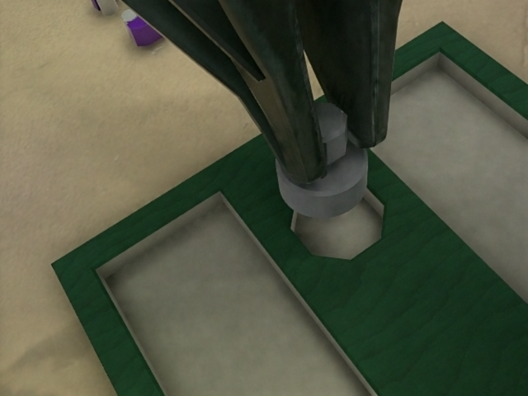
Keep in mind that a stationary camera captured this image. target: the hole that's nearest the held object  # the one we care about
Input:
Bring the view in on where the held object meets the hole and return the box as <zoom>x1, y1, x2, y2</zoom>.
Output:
<zoom>210, 100, 410, 300</zoom>
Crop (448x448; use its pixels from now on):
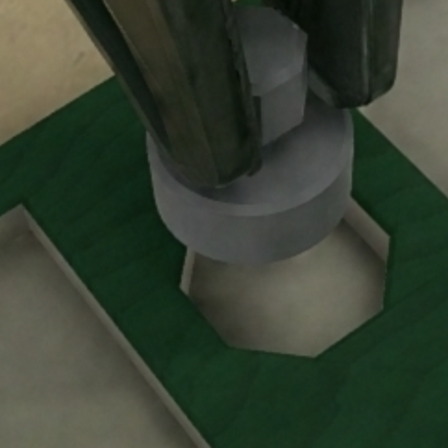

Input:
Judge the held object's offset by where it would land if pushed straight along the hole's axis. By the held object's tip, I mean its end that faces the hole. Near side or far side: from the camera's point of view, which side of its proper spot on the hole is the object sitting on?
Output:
Far side

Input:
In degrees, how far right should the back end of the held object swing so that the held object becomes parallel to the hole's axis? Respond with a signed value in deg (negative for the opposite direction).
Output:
0

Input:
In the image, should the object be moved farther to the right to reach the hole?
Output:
Yes

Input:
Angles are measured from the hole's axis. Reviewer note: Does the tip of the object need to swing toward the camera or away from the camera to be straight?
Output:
The tip needs to swing 5° away from the camera.
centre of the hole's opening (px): [284, 258]
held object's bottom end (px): [252, 187]
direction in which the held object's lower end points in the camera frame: [0.12, 0.58, 0.81]
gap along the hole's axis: 18.5 mm
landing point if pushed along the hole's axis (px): [256, 254]
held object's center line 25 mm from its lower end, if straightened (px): [244, 75]
